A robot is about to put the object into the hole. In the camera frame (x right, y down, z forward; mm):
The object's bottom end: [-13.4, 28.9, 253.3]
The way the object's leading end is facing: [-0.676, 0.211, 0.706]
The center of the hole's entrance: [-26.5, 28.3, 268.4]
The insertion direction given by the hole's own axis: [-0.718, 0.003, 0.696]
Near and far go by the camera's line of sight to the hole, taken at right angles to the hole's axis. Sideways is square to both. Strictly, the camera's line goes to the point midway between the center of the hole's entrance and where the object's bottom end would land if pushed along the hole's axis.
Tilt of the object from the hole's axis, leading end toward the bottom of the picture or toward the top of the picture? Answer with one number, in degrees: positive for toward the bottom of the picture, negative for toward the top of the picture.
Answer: 12
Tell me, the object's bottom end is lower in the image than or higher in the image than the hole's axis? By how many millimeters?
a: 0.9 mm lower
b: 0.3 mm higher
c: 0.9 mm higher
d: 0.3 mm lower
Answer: a
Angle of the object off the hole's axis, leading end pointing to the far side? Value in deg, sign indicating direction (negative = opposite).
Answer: 4
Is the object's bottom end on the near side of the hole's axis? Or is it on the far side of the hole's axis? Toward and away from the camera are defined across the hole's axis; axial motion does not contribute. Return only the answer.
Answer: Near side
